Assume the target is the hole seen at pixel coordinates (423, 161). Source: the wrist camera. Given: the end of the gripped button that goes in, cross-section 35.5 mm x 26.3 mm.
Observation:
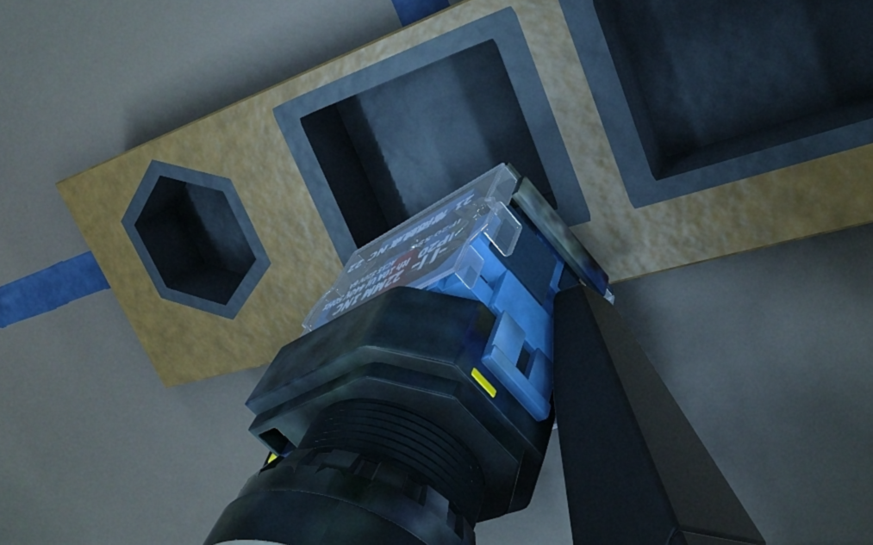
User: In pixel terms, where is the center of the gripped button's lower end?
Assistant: [480, 269]

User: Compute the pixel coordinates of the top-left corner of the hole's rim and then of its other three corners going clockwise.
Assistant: [298, 118], [493, 37], [559, 208], [364, 265]

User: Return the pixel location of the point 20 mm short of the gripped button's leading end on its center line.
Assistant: [440, 360]

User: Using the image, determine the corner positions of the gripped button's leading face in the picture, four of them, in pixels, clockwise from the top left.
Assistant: [351, 251], [511, 153], [623, 289], [455, 361]

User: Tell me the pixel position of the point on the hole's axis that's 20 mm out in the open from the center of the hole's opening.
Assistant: [368, 202]

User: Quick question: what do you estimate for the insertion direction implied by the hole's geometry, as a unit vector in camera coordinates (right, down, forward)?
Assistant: [0.37, -0.39, 0.84]

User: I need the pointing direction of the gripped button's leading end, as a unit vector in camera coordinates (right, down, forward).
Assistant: [0.31, -0.60, 0.73]

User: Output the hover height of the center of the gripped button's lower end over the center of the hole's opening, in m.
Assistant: 0.0084

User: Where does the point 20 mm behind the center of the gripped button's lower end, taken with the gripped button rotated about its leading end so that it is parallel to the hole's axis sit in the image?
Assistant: [431, 329]

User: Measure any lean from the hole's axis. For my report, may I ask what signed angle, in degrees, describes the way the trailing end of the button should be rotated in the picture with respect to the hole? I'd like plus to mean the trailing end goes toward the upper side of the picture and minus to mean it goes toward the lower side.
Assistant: +14°

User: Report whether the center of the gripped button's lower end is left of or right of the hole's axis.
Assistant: right

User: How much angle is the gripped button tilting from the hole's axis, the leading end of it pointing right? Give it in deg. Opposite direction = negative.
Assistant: -3

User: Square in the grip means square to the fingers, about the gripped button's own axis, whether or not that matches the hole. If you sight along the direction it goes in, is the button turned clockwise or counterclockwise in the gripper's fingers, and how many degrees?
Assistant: Counterclockwise, 7 degrees

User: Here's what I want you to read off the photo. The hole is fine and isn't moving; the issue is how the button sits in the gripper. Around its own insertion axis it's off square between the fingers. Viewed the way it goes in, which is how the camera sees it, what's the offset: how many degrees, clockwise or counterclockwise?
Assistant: 7 degrees counterclockwise

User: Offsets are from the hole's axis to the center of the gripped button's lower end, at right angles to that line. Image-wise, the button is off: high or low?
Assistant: Low

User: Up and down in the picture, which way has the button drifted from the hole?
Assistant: Down

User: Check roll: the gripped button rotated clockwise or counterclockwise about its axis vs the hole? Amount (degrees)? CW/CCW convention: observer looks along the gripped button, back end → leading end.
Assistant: 13° counterclockwise

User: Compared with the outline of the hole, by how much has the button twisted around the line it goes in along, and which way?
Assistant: Anticlockwise, 13°.

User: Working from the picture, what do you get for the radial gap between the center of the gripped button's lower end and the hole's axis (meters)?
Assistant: 0.0181
